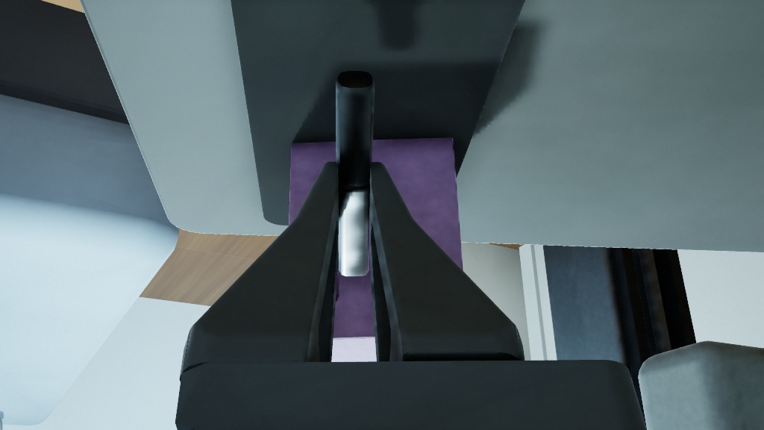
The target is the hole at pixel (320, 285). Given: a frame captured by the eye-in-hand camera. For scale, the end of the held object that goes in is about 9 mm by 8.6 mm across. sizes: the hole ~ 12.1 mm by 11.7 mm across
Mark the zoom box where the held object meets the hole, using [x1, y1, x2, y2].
[260, 160, 430, 330]
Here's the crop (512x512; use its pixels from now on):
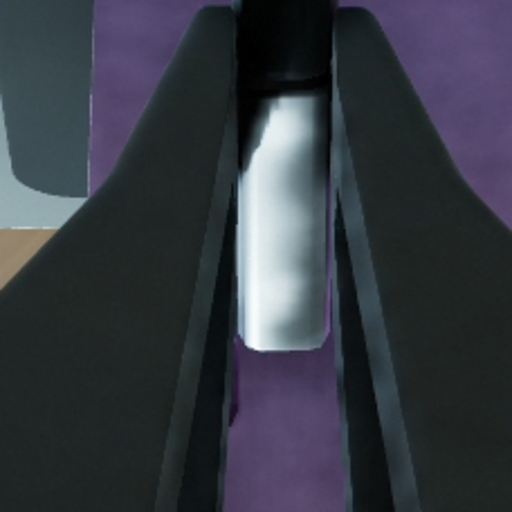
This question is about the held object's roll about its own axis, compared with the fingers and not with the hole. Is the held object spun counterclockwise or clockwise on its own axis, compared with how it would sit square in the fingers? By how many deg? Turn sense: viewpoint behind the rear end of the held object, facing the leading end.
Counterclockwise, 1 deg
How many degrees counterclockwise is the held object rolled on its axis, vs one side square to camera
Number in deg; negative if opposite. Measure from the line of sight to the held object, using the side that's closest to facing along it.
2
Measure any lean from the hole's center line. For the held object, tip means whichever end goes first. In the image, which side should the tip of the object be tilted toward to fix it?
Right
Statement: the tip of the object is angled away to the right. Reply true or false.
false
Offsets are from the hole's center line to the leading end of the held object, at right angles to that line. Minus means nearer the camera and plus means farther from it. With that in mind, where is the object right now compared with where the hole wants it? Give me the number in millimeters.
-4 mm
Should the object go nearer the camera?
No
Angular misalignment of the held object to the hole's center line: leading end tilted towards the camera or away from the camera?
Towards
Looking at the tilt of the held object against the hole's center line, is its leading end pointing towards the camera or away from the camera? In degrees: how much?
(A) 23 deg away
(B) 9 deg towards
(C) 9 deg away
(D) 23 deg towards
D
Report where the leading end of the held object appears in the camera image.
[283, 321]
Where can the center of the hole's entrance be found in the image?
[182, 379]
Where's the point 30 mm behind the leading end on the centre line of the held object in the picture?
[285, 72]
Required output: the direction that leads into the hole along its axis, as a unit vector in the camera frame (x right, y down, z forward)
[0.04, 0.42, 0.91]
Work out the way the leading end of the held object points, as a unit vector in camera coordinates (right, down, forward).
[-0.03, 0.76, 0.65]
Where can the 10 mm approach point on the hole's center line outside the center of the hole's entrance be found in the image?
[170, 346]
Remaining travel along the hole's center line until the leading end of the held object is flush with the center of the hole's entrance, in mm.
19 mm
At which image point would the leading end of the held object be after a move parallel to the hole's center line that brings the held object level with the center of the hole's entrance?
[297, 386]
